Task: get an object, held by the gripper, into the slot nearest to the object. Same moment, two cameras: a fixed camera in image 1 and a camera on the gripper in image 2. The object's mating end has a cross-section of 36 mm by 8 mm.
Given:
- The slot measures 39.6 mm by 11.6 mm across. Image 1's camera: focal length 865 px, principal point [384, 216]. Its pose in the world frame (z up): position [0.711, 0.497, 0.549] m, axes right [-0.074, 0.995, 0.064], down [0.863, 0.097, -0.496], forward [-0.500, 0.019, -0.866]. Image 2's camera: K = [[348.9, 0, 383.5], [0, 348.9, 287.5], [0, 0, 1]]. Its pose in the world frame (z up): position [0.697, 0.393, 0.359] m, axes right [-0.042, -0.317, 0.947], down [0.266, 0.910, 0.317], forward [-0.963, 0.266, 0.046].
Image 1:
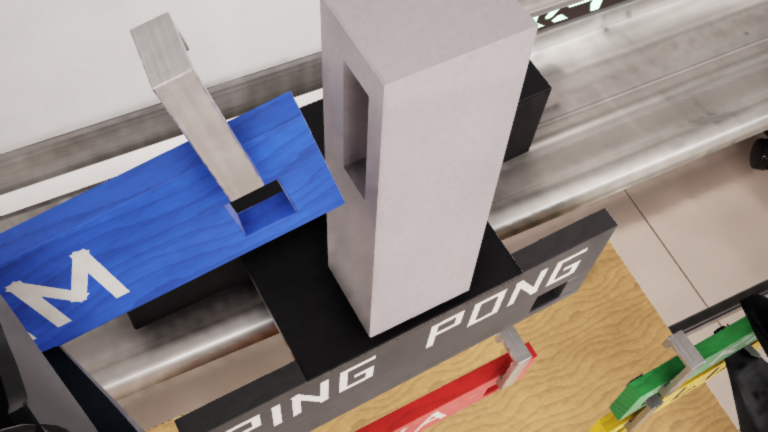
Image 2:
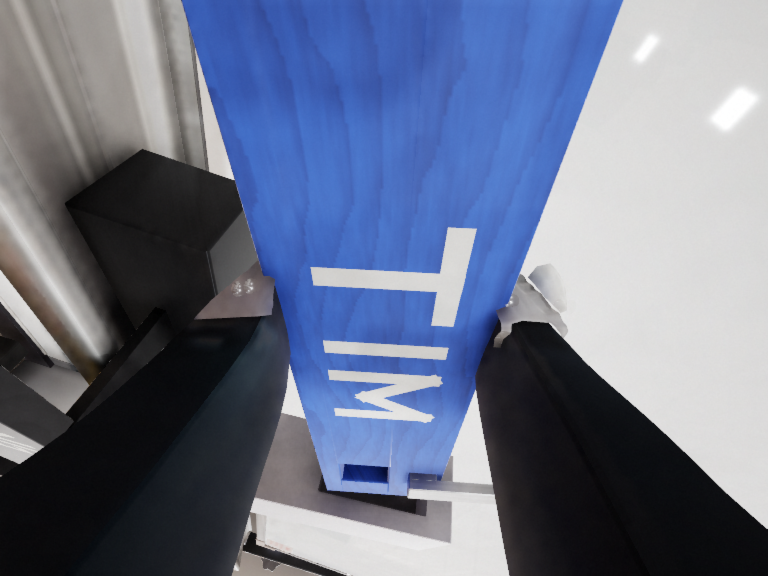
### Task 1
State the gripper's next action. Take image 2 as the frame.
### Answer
Tilt the object's rear end 13 deg right and 6 deg down in the image, pivoting on its leading end. Twist it 5 deg clockwise, as seen from its rear end. Then slide it straight in.
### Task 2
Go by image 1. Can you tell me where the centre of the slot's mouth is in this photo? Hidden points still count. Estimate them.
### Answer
[354, 135]
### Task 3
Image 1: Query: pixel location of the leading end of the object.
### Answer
[319, 150]
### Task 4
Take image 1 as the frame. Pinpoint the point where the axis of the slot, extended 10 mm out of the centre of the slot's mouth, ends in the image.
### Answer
[316, 150]
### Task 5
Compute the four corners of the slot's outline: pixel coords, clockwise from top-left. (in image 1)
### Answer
[343, 59], [368, 96], [364, 200], [343, 167]
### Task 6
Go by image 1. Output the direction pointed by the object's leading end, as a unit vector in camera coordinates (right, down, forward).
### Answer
[0.89, -0.45, 0.04]
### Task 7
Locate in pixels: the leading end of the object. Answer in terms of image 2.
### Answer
[381, 481]
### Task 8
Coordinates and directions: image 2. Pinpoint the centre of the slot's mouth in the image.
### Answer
[375, 485]
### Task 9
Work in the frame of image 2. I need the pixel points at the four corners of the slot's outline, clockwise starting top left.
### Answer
[326, 455], [428, 480], [426, 516], [317, 491]
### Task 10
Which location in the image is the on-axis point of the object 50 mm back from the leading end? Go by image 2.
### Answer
[383, 411]
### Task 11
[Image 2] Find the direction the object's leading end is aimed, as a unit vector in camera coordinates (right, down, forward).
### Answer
[-0.02, 0.72, 0.69]
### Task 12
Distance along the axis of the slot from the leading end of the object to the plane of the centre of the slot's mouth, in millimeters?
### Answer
9 mm
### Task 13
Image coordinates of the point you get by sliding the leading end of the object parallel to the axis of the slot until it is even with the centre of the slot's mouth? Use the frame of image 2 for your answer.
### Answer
[375, 486]
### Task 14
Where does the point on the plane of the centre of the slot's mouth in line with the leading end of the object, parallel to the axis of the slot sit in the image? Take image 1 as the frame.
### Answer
[355, 136]
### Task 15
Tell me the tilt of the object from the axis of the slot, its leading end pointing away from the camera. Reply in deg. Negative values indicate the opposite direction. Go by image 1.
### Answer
-14
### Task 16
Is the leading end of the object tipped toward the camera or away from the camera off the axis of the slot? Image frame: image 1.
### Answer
Toward
